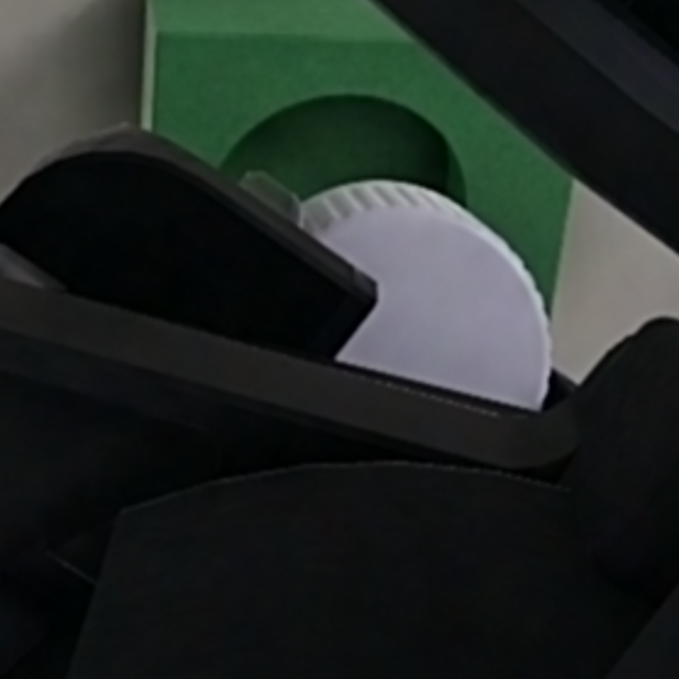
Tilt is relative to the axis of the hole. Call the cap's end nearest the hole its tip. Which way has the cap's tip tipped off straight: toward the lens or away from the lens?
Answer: Away from the lens, by 19.5°.

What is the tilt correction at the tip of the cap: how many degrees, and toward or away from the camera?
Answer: 19.5° toward the camera

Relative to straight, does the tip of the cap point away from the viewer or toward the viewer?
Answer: away
